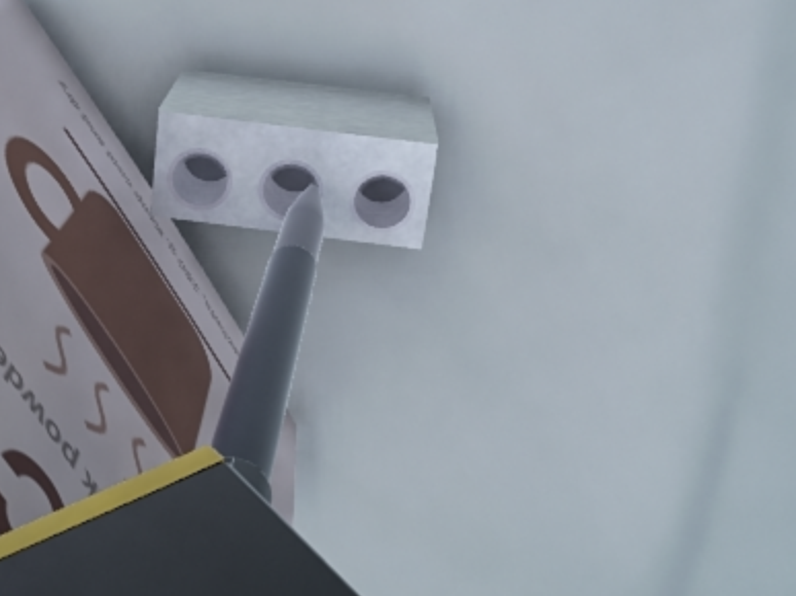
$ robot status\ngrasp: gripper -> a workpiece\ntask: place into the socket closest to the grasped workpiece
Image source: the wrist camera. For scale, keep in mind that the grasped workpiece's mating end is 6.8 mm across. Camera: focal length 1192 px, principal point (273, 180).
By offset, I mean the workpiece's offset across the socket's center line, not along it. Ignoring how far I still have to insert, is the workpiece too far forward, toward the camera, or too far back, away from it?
It's too far forward.

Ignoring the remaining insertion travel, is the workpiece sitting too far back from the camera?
No.

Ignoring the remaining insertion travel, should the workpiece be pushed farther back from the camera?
Yes.

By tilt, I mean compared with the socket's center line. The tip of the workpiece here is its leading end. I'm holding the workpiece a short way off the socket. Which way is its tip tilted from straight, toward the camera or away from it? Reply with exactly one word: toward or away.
toward

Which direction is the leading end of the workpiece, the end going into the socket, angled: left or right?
right

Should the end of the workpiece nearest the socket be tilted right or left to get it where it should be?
left

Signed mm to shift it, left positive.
4.9 mm
